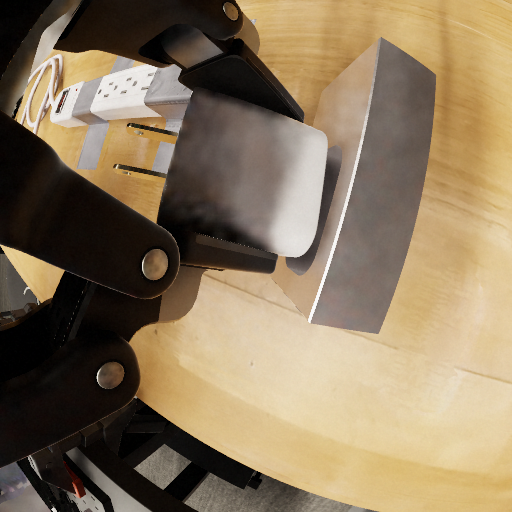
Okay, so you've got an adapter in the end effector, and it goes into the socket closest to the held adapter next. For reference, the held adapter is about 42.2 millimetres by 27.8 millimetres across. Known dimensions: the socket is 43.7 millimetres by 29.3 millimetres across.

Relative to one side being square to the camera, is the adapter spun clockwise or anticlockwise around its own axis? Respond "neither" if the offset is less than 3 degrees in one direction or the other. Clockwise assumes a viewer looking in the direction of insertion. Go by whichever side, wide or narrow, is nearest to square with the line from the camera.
anticlockwise

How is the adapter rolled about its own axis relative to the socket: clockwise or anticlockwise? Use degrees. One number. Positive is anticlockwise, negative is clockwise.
10

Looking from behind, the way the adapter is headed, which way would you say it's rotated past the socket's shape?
Counterclockwise.

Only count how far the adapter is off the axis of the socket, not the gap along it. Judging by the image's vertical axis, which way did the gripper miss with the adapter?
Up

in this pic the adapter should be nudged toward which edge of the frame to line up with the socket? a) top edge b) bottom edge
b

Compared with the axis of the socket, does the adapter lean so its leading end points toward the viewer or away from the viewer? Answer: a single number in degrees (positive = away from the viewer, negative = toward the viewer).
10

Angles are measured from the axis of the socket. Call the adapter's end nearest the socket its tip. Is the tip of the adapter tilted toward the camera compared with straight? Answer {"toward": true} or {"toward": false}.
{"toward": false}

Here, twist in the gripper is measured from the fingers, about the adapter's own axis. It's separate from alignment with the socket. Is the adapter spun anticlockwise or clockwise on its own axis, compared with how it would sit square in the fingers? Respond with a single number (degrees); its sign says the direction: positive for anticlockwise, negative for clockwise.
1

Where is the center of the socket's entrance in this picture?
(311, 208)

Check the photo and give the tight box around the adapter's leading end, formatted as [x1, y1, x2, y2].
[275, 132, 328, 257]

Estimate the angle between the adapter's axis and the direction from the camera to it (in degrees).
63

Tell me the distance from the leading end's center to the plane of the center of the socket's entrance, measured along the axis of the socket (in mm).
5

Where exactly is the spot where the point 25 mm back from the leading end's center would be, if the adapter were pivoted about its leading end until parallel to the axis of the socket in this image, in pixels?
(226, 170)

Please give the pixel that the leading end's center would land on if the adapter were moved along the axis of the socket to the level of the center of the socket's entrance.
(313, 198)
